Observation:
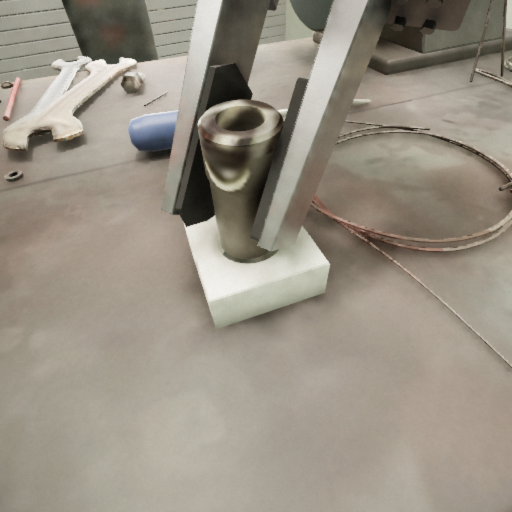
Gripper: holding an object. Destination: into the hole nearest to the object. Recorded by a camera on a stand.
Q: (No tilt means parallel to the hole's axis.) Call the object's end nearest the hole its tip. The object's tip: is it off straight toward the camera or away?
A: Away, by 4°.

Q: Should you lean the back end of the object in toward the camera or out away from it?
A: away
